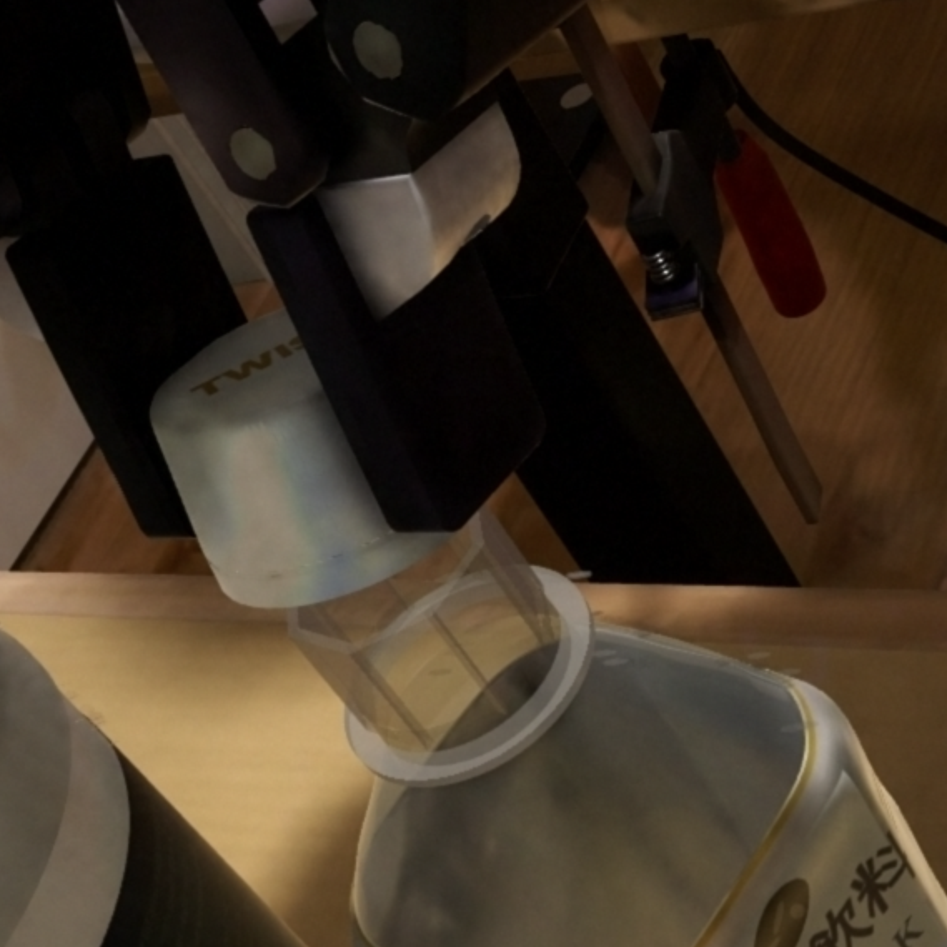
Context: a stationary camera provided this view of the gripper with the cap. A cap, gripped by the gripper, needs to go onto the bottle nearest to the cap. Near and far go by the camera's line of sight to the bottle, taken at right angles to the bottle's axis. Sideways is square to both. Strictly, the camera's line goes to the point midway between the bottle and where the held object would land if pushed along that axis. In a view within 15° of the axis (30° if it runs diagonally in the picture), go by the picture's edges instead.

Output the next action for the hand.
Swing the cap's top 12 deg to the left and 10 deg nearer to the camera, pivoting on its lower end. Then push it straight on.
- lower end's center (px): (353, 524)
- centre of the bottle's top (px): (381, 559)
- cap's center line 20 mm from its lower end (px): (282, 367)
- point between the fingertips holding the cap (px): (343, 492)
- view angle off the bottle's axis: 53 deg
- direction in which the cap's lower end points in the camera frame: [0.36, 0.82, 0.44]
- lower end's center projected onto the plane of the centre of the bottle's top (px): (381, 561)
